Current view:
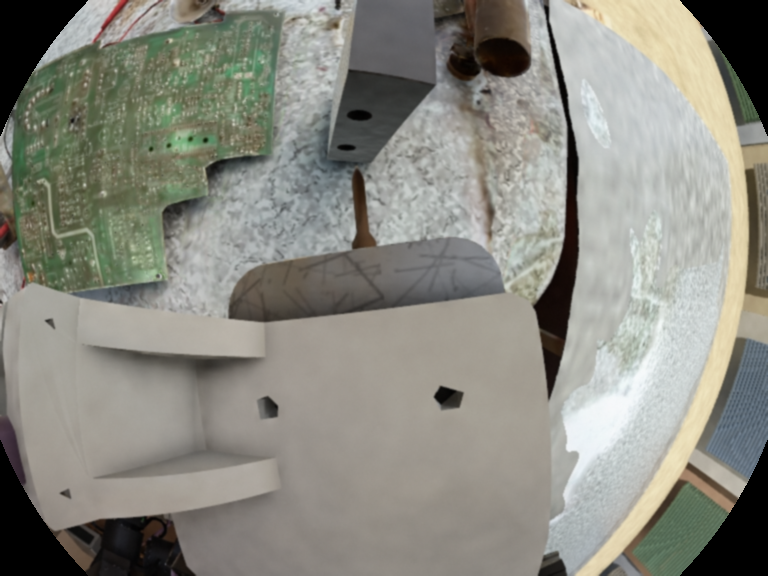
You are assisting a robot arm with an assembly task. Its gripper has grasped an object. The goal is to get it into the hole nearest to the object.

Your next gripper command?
Tilt the object's back end 8° to the left, pivoting on its leading end. Then push it straight in.
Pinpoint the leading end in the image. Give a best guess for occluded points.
(356, 163)
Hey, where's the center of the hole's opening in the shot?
(359, 115)
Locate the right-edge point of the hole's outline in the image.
(372, 116)
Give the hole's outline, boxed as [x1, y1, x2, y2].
[346, 110, 372, 120]
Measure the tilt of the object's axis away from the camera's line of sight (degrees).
73
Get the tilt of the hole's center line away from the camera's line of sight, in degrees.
64
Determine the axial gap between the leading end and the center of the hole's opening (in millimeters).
21.5
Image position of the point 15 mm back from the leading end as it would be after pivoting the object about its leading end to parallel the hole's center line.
(354, 199)
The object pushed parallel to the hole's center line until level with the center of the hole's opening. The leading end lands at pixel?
(359, 115)
